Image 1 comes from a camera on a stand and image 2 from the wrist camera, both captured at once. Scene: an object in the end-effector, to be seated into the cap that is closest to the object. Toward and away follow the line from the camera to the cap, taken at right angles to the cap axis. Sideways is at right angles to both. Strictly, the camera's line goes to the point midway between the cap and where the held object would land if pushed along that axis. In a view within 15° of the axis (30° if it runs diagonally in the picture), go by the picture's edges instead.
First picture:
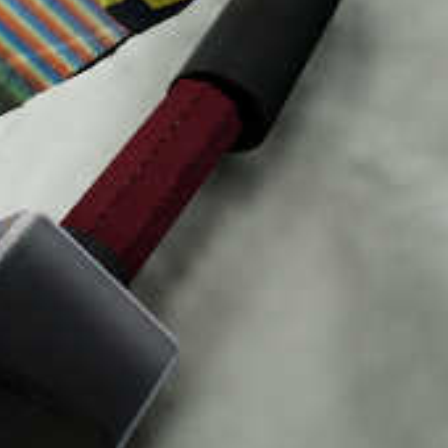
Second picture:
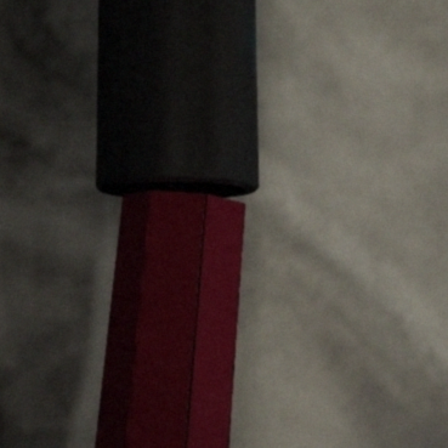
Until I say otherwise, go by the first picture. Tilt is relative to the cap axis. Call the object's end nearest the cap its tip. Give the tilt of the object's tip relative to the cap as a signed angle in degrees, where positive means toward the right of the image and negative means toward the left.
+5°
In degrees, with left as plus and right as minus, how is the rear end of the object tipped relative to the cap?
+5°
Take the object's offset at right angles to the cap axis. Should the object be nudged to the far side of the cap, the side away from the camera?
Yes
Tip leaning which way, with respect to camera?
Toward the camera.
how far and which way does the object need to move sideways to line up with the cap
1.7 mm right
